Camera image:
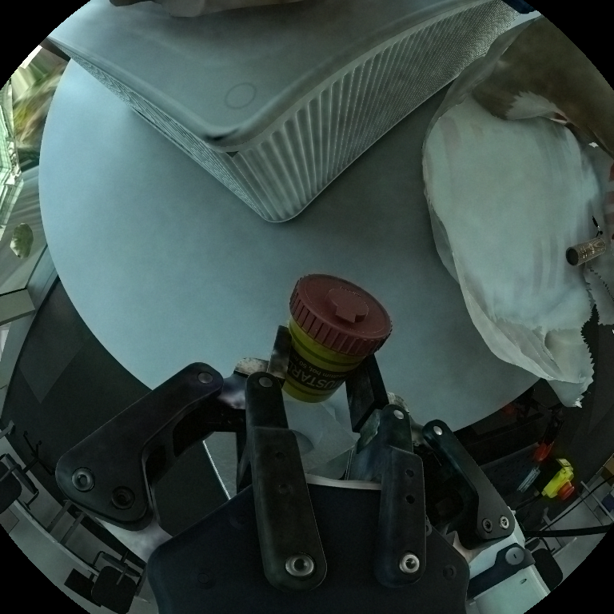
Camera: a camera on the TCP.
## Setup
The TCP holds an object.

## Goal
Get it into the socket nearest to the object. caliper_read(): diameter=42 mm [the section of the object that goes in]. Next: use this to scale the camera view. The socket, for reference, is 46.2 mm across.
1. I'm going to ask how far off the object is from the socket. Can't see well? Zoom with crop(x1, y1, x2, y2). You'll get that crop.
crop(170, 230, 480, 540)
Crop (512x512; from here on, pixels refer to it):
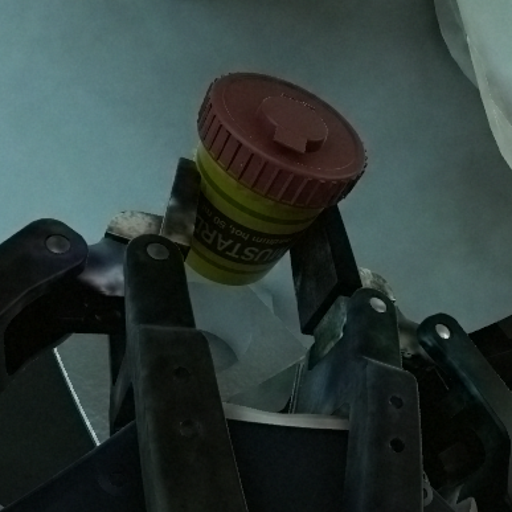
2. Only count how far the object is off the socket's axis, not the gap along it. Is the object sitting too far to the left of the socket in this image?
No
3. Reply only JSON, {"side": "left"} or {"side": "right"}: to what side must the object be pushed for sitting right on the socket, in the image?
{"side": "left"}
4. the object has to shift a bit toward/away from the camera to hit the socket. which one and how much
toward, 11.0 mm
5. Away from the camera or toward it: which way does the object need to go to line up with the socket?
toward
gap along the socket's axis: 36.6 mm
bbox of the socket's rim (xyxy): [132, 281, 251, 376]
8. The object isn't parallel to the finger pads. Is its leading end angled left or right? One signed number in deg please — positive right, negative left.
-1.2
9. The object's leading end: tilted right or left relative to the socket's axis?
left
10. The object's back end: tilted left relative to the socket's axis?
no
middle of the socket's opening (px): [192, 325]
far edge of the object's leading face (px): [227, 205]
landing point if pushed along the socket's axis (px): [214, 306]
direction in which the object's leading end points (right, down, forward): [-0.35, 0.78, 0.52]
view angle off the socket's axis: 35.2°
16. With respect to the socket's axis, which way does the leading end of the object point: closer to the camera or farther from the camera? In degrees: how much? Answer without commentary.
4.9° farther
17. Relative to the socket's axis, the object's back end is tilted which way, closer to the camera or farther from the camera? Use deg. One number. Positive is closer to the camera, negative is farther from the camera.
4.9
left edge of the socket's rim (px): [133, 317]
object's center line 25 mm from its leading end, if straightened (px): [231, 184]
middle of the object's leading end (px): [223, 242]
